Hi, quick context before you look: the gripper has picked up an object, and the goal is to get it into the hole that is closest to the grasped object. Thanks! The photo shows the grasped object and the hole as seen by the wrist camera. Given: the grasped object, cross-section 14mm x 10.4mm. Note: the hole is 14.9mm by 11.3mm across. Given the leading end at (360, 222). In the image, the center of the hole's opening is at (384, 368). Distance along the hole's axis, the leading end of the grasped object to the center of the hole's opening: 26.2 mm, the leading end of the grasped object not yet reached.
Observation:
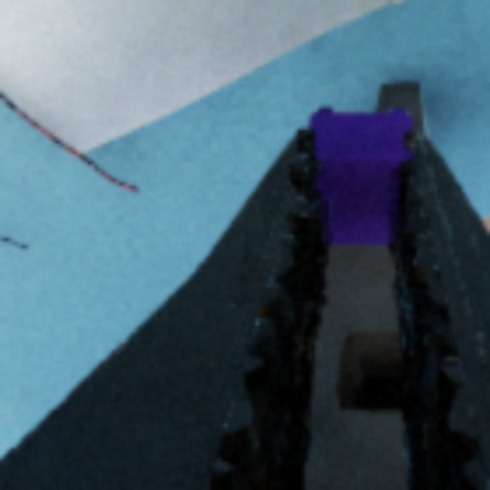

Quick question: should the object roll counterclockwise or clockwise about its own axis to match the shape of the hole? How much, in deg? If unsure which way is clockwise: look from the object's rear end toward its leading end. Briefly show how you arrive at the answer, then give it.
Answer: Across its leading end, its midline runs from (328, 221) to (392, 222)
Matched to the hole, that would run from (329, 219) to (392, 224)
So it's rolled about 3° counterclockwise
Answer: 3 degrees clockwise
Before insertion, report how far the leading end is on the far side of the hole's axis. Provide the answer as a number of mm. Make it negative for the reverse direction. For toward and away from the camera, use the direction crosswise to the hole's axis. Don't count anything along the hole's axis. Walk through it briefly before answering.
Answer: Leading end at (360, 222), hole at (384, 368)
Gap along the axis ≈ 26.2 mm
Pushed straight in, it lands at (387, 320)
Its miss has a component of 43.5 px to the far side
Scale that way ≈ 6.46 px/mm
Offset = 43.5 / 6.46 = 6.7 mm
Answer: 6.7
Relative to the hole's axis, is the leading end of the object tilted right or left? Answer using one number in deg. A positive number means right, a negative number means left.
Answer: -7
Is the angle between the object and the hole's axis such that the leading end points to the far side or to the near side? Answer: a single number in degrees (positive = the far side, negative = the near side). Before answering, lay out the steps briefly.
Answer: Leading end at (360, 222)
20 mm back along its center line: (360, 150)
If it were straight, that would be at (335, 129)
The difference has a component of 24.7 px to the near side
At about 5.74 px/mm, that's 24.7 / 5.74 = 4.3 mm
Its rear end leans asin(4.3 / 20) = 12° that way, so its leading end points to the far side
Answer: 12
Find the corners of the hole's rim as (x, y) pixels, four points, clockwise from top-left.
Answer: (343, 331), (430, 330), (430, 411), (334, 410)
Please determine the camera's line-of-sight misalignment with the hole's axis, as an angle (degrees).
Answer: 27
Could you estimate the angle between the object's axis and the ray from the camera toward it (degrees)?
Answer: 25
